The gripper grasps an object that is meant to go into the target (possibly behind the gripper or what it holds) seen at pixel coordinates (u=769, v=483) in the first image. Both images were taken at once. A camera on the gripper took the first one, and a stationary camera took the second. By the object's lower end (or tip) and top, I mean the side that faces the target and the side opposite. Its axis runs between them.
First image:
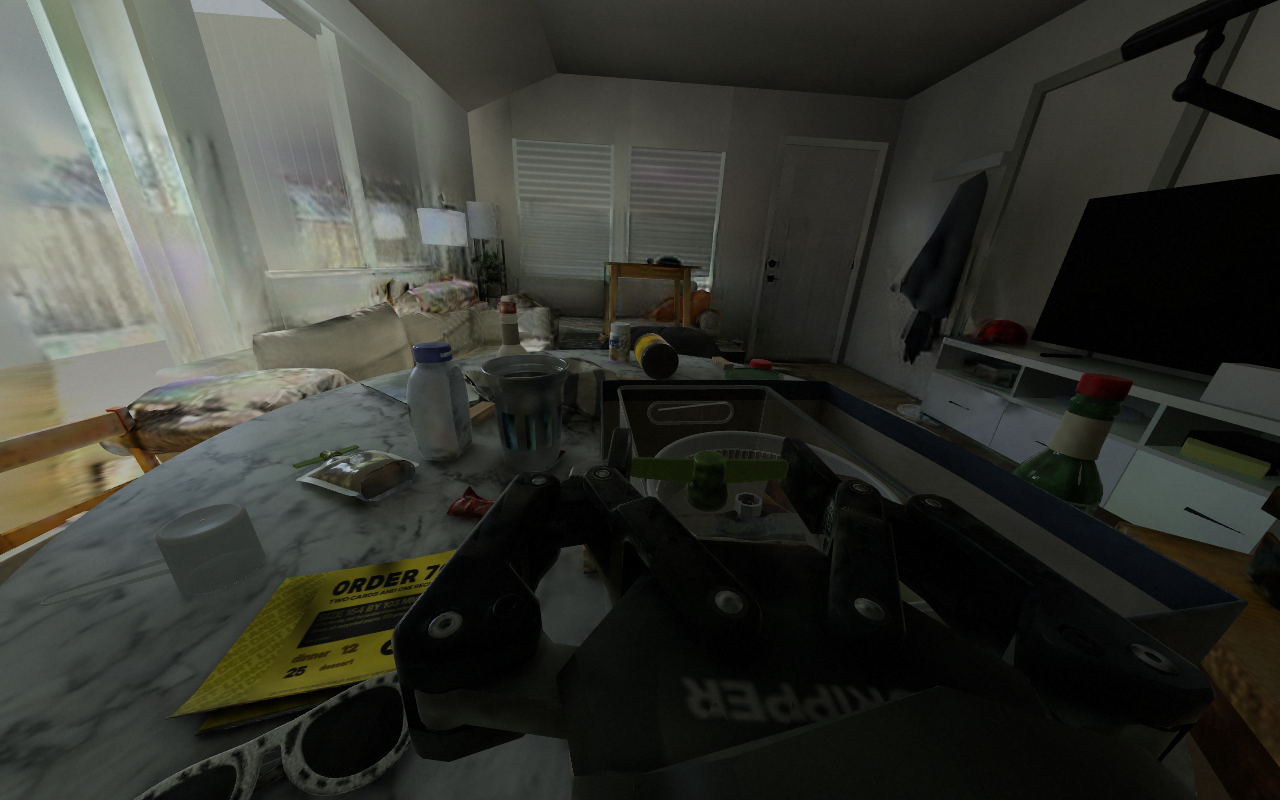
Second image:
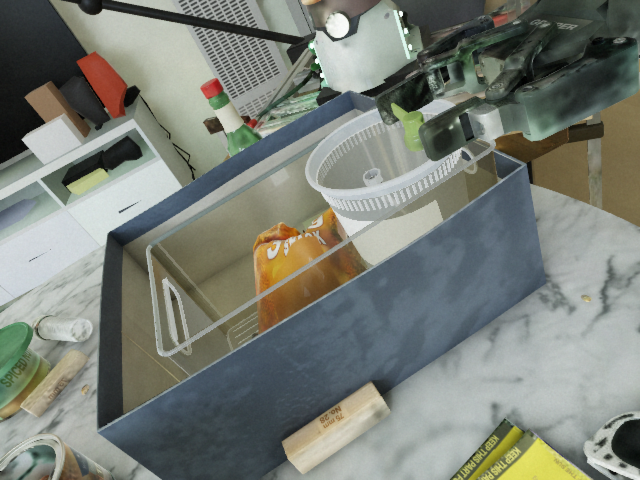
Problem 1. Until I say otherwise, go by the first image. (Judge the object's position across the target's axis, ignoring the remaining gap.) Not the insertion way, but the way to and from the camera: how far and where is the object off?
26.3 mm too close to the camera

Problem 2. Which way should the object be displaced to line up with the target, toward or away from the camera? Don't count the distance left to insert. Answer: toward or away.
away

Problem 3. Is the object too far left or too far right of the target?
left
